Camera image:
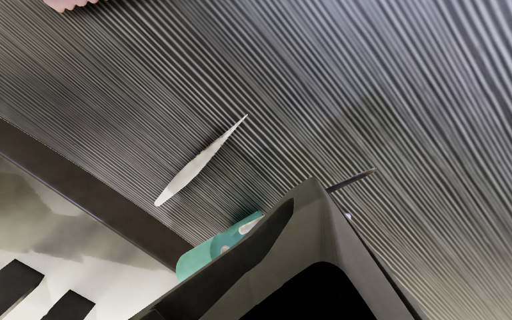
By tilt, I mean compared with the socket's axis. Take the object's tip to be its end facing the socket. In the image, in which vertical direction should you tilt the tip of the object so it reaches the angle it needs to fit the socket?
Down
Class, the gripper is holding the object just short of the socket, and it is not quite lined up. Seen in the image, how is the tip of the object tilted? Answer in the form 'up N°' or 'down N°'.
up 3°
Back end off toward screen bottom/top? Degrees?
Toward screen bottom, 3°
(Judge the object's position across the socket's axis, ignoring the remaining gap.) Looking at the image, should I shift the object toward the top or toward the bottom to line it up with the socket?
Shift it toward the bottom of the image.
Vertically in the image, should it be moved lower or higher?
Lower
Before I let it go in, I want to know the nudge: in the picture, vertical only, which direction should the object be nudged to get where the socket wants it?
Down
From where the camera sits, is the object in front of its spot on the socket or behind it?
behind
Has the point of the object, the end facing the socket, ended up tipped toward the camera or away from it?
Away from it
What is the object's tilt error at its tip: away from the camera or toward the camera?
The tip is off by 11° away from the camera.
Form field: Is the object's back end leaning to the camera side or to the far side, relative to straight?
The back end leans 11° to the camera side.
